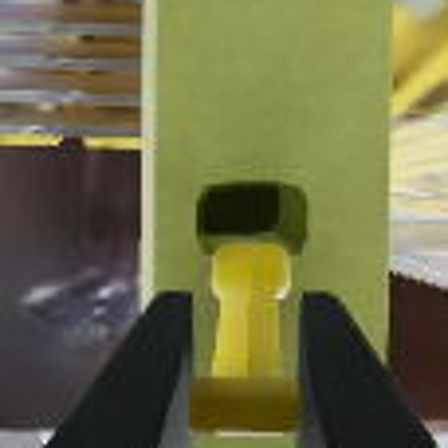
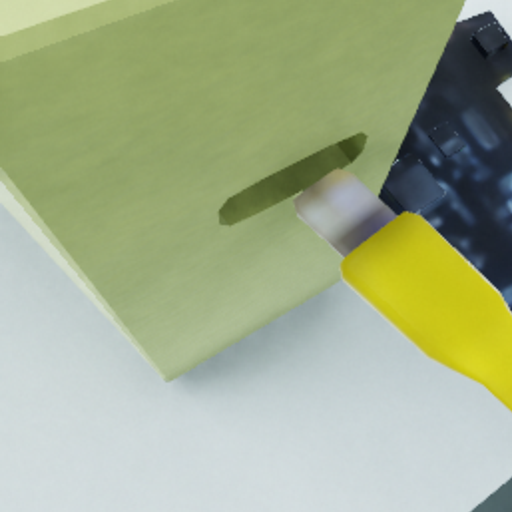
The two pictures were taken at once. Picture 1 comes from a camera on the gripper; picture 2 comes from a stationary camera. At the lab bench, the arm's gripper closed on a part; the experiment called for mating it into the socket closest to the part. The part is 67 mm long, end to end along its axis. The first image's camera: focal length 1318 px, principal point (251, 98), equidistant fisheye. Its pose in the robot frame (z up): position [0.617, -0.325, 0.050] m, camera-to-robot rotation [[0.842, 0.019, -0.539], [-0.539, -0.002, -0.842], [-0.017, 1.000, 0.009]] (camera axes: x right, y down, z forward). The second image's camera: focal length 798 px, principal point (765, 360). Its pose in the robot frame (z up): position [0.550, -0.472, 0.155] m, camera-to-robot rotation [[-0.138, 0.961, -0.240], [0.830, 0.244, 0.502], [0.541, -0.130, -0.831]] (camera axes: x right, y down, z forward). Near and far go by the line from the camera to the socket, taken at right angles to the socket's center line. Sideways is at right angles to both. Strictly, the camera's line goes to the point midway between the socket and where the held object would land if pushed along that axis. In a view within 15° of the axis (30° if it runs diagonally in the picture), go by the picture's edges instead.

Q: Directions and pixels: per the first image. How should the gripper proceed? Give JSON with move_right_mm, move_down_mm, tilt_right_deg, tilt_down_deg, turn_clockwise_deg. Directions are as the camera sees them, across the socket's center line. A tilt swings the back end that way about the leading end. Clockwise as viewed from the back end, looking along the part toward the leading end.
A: {"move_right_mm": 0.4, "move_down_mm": -3.4, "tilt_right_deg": 7, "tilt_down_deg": -5, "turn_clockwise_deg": 0}
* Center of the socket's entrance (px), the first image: (252, 220)
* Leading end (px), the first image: (251, 247)
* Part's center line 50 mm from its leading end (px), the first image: (247, 358)
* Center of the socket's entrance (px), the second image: (295, 179)
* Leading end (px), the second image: (316, 185)
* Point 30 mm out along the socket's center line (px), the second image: (490, 419)
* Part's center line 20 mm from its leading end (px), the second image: (475, 335)
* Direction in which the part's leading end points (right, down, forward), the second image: [-0.68, -0.70, -0.21]
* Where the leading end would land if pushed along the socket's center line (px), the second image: (300, 166)
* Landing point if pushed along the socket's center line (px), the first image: (249, 245)
